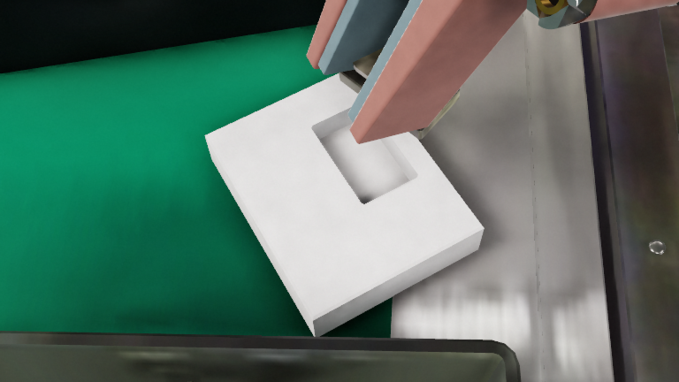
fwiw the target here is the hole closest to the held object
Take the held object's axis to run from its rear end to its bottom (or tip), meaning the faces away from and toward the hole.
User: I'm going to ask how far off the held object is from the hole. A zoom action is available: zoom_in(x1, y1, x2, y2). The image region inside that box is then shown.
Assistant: zoom_in(250, 0, 540, 290)
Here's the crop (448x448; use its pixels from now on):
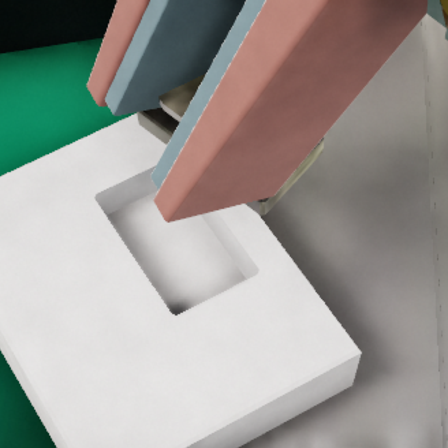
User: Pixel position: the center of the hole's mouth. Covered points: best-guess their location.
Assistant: (175, 233)
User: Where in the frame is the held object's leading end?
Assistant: (229, 135)
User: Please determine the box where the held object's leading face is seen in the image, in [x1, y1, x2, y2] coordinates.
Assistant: [136, 58, 325, 217]
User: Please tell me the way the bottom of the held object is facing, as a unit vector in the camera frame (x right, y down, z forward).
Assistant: [0.09, 0.36, 0.93]
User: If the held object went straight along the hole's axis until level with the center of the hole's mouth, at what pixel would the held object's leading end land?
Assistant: (224, 213)
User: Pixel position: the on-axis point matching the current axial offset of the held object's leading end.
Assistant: (175, 156)
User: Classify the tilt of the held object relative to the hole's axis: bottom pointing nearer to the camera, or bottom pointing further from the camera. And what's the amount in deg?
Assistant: 9 deg further
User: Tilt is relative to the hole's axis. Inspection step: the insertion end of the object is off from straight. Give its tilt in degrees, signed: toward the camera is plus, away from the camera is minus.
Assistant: -9°
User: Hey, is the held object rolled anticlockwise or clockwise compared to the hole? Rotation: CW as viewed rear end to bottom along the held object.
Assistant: Anticlockwise
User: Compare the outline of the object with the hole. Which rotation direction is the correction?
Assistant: Clockwise
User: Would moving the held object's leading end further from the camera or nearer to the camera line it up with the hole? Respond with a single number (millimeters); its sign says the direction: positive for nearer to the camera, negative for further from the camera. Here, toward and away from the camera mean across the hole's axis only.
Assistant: 4.3
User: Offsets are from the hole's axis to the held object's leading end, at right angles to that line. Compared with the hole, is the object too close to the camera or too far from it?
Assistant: Too far
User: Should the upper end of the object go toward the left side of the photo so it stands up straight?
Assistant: No
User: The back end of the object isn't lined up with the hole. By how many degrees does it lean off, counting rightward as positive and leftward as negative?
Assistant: -3°
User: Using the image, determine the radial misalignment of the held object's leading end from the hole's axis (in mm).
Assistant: 9.6
